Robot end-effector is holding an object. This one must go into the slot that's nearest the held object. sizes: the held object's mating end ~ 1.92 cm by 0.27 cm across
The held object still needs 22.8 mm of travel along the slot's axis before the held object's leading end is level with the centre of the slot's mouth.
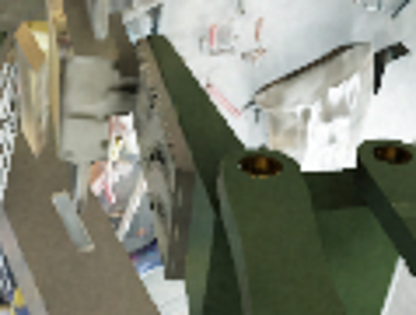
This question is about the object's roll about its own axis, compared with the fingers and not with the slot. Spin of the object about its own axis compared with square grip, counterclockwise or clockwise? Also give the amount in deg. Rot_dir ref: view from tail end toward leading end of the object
counterclockwise, 9°
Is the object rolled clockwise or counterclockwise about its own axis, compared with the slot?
clockwise
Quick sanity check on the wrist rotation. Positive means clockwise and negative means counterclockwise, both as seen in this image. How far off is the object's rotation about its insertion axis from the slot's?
14°
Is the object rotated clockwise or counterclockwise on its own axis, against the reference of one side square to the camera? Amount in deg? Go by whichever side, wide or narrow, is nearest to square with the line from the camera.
counterclockwise, 12°
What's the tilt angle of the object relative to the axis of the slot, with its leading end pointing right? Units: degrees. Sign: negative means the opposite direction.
0
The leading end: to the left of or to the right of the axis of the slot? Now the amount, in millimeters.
0 mm
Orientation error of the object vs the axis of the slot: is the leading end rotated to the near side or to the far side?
near side
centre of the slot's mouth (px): [72, 221]
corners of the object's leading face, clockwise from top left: [67, 170], [74, 169], [84, 214], [76, 215]
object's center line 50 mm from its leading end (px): [84, 62]
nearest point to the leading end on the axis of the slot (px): [75, 182]
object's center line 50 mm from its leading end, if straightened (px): [84, 75]
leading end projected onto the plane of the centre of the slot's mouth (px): [72, 230]
